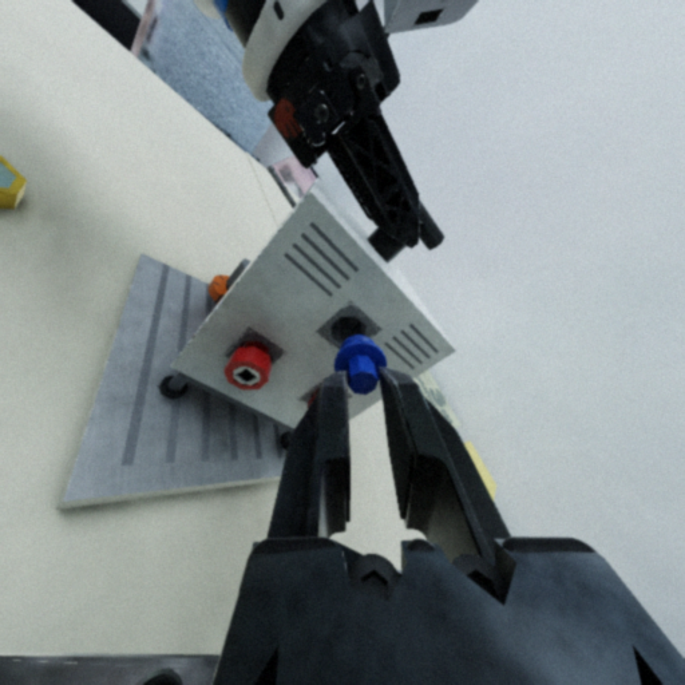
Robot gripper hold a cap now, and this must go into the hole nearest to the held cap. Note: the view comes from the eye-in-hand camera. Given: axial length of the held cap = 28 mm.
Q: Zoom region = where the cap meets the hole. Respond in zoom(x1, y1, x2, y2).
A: zoom(250, 300, 420, 470)
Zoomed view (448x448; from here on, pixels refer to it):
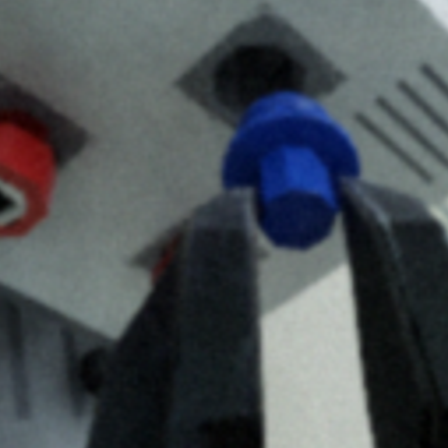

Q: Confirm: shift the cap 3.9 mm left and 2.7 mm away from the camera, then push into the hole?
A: Not yet. Tilt the cap's tail end 9.8° away from the camera, pivoting on its leading end. Then make that move, and slide it straight in.
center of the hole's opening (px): (256, 84)
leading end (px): (283, 131)
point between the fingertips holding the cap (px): (289, 197)
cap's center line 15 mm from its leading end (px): (290, 174)
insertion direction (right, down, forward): [-0.06, -0.59, 0.81]
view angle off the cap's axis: 28.6°
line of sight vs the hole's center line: 33.8°
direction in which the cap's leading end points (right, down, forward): [-0.02, -0.45, 0.89]
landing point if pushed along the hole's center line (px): (273, 71)
